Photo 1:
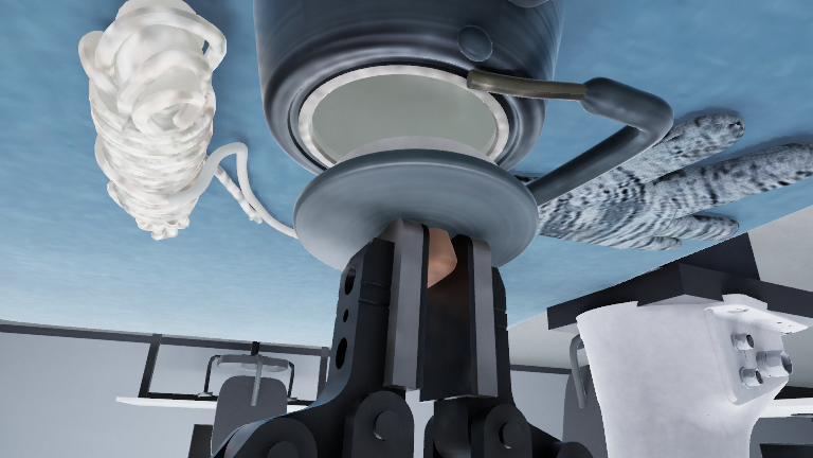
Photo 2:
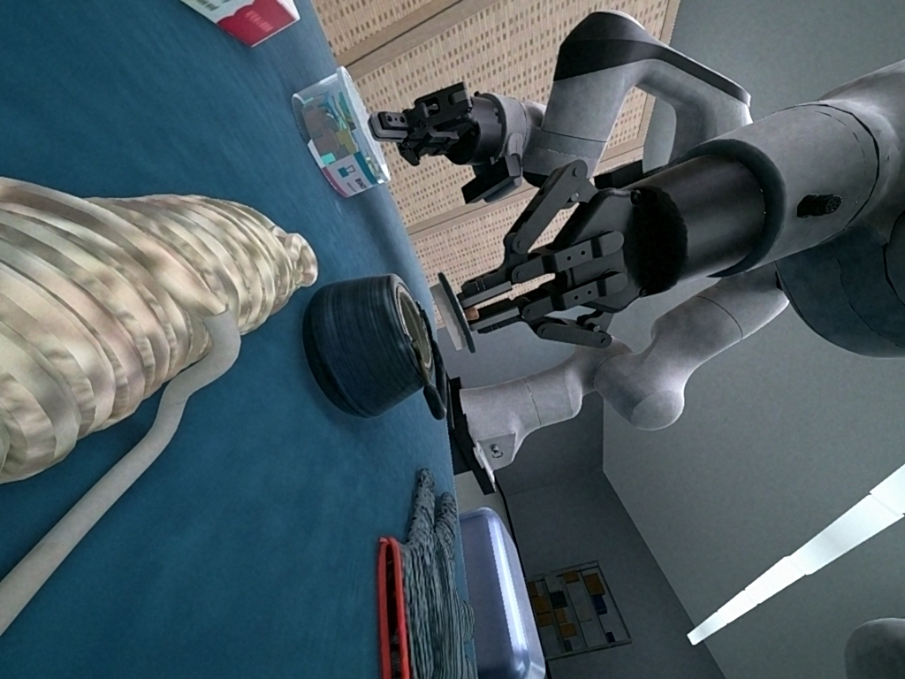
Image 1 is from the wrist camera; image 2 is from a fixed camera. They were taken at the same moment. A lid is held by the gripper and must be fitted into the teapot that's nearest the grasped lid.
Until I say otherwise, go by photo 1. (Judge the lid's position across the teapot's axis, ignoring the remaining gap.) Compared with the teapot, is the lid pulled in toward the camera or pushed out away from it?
Pulled in
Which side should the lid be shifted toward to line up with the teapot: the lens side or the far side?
the far side
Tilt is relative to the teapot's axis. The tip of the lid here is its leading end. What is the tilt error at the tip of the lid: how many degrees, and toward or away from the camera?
7° away from the camera
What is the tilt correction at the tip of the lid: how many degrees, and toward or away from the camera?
7° toward the camera
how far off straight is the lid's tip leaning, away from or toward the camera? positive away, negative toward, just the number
+7°
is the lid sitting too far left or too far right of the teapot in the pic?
too far right
